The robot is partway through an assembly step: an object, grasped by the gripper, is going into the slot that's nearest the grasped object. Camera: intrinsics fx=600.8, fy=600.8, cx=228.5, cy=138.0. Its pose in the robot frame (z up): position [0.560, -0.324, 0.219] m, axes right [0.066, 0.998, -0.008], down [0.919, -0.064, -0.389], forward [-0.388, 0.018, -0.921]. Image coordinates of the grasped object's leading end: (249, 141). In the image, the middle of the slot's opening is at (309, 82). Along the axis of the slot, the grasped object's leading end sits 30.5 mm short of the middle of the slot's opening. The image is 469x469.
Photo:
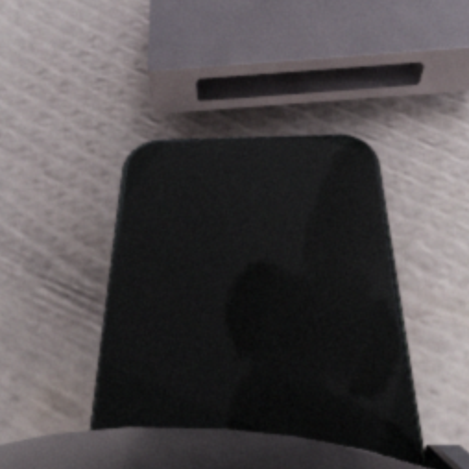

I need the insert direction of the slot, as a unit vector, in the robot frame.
[-0.95, 0.00, -0.30]
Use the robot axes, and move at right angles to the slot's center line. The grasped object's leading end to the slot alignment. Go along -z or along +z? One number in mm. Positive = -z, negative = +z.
+6.1
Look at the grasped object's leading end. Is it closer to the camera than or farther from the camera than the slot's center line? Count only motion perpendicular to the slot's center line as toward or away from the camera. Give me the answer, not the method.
closer
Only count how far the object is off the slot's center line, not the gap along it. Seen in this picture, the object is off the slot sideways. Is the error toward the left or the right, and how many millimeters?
Toward the left, 22.3 mm
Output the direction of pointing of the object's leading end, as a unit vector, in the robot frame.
[-0.98, 0.07, -0.18]
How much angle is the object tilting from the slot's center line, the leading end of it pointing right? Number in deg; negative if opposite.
+5
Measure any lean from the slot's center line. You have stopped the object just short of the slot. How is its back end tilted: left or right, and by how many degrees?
Left, 5°
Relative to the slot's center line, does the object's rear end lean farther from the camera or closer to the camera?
farther
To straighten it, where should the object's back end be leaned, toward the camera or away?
It should be leaned toward the camera.
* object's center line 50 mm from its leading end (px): (251, 301)
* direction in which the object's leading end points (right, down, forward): [0.01, -0.84, 0.55]
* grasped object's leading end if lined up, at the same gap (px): (323, 149)
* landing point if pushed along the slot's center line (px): (241, 72)
